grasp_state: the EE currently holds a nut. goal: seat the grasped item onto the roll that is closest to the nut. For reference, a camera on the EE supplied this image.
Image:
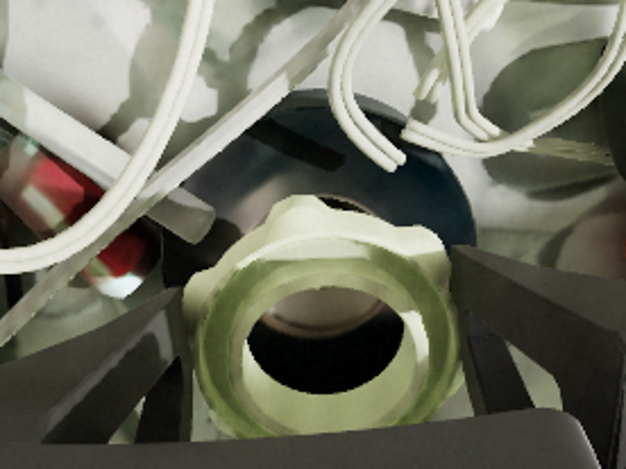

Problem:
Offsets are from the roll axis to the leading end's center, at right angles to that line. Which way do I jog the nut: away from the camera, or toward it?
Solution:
away
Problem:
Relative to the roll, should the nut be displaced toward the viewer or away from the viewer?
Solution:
Away from the viewer
